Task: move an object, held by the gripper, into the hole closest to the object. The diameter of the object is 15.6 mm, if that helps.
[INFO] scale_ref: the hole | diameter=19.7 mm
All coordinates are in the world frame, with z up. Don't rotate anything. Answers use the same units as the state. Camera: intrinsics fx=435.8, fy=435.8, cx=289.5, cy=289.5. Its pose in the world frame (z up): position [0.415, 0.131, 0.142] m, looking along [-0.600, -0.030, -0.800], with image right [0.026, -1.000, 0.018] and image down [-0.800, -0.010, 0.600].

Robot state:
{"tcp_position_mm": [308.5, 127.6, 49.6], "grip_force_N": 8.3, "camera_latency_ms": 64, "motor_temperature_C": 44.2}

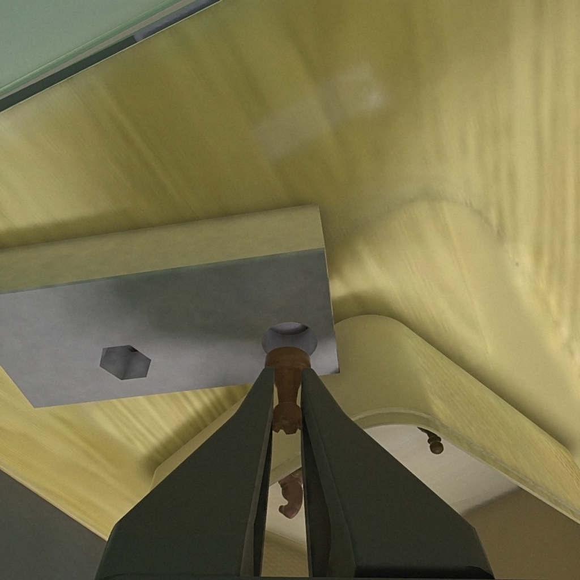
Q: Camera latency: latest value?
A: 64 ms
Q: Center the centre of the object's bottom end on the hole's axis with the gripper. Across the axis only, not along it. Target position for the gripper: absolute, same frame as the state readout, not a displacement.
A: [308.4, 126.8, 49.6]
